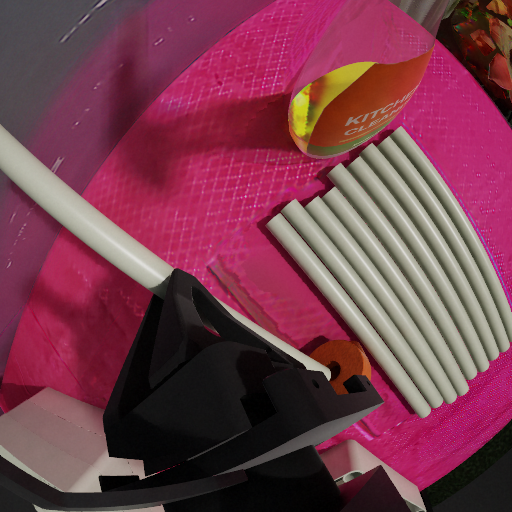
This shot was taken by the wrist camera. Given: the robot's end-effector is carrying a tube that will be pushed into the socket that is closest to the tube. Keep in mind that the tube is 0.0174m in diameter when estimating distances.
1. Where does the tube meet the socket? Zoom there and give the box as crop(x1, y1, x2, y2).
crop(290, 330, 390, 430)
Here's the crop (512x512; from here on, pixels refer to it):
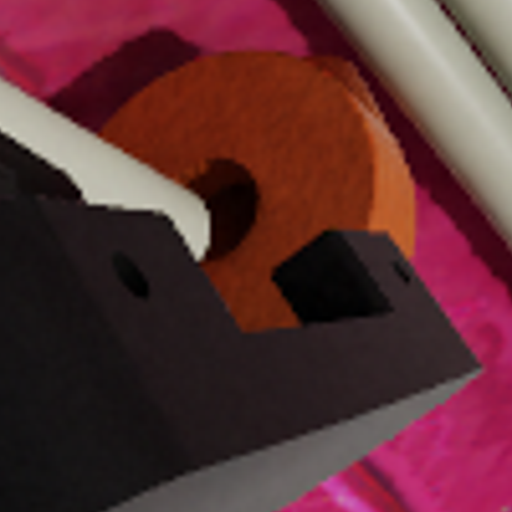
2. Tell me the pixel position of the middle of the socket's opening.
[206, 210]
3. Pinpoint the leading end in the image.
[163, 238]
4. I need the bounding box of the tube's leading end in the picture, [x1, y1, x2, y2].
[119, 188, 210, 289]
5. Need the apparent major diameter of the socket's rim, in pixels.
117 px
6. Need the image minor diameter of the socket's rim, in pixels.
92 px
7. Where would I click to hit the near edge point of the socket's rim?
[246, 237]
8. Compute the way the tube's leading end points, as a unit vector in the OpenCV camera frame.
[0.70, 0.58, 0.41]
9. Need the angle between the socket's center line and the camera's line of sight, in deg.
35°
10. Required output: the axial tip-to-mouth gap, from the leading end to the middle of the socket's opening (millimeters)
9.3 mm
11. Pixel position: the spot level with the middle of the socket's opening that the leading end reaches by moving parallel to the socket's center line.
[190, 256]
